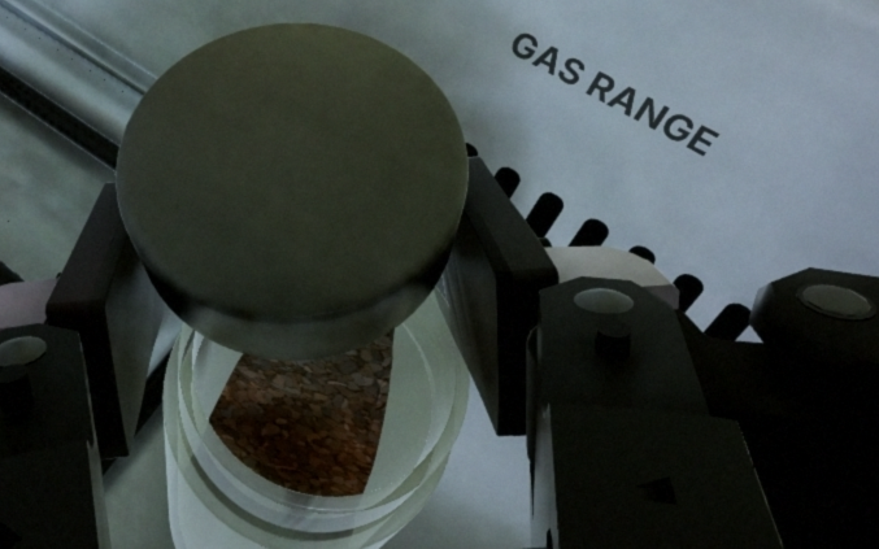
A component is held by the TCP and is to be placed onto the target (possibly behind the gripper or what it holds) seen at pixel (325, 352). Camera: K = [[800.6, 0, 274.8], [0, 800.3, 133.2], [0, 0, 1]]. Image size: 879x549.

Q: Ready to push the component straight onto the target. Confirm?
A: Not yet. Tilt the component's tail end 8° to the right and 5° away from the viewer, pivoting on its bottom. Shift the component 9.4 mm to the right and 16.7 mm toward the viewer. Then guide it straight on.
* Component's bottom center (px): (294, 206)
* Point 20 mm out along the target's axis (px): (352, 283)
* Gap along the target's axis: 5.3 mm
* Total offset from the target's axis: 19.2 mm
